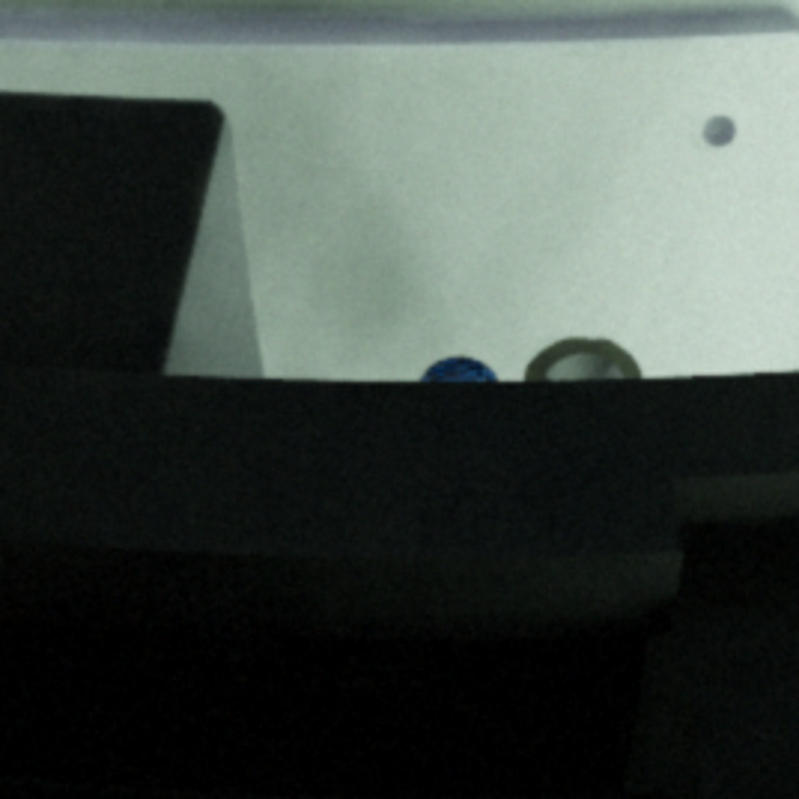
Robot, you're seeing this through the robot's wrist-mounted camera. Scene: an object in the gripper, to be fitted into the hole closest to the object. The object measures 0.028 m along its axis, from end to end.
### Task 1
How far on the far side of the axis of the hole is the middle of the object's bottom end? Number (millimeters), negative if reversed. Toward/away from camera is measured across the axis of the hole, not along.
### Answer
-7.9
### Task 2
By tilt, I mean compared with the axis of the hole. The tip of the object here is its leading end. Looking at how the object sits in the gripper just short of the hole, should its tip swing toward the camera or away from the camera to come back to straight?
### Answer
Its tip should swing 12° toward the camera.
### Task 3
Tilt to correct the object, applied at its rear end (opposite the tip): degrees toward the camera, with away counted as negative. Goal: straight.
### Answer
-12°
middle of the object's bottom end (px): [458, 395]
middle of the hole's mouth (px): [582, 389]
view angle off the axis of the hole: 27 deg
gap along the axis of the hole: 13.6 mm
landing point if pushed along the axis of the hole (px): [456, 338]
